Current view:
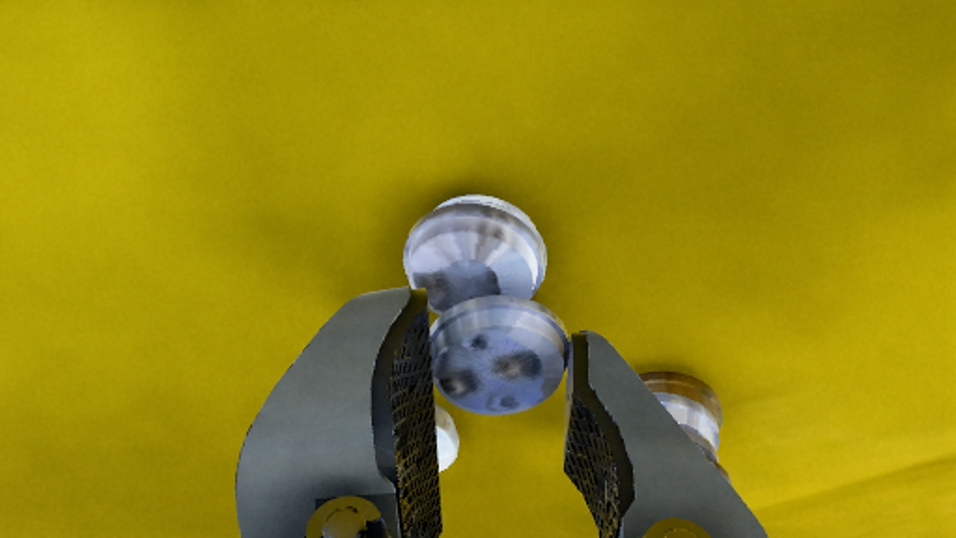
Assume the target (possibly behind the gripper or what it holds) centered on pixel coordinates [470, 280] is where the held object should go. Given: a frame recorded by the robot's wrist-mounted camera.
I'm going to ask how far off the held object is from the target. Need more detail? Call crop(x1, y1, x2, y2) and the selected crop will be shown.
crop(310, 190, 630, 510)
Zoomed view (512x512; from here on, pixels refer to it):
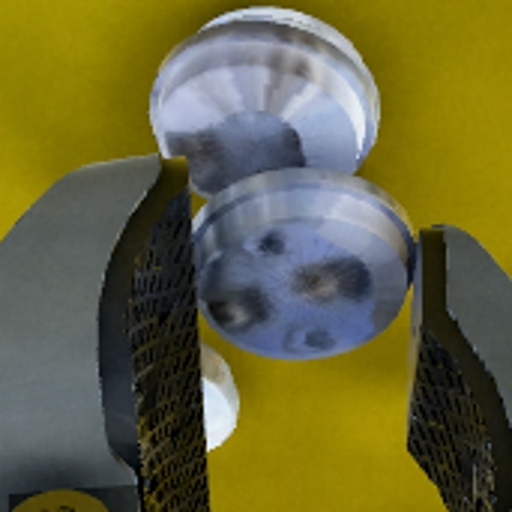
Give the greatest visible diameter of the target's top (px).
205
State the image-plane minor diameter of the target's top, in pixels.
147
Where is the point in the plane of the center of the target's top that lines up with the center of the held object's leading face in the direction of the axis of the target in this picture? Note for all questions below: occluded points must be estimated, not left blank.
[306, 198]
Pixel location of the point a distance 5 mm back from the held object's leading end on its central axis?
[301, 281]
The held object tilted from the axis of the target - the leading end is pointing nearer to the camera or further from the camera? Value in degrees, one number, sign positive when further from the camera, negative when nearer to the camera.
+3
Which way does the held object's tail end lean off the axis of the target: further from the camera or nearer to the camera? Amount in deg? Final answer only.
3° nearer
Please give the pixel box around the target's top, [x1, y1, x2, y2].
[155, 64, 359, 215]
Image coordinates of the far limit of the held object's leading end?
[285, 325]
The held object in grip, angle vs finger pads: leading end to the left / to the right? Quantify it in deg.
1° left
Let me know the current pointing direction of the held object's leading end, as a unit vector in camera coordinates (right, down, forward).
[-0.03, -0.65, 0.76]
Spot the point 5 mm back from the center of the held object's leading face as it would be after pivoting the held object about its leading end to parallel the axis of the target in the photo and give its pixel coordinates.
[294, 282]
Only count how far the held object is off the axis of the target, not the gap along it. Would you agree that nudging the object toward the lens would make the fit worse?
No
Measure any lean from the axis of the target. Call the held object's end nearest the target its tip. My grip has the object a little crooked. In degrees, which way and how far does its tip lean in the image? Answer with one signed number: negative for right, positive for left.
9°
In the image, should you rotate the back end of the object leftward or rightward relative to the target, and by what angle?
Leftward, 9°
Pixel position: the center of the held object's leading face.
[299, 248]
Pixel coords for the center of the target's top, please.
[256, 143]
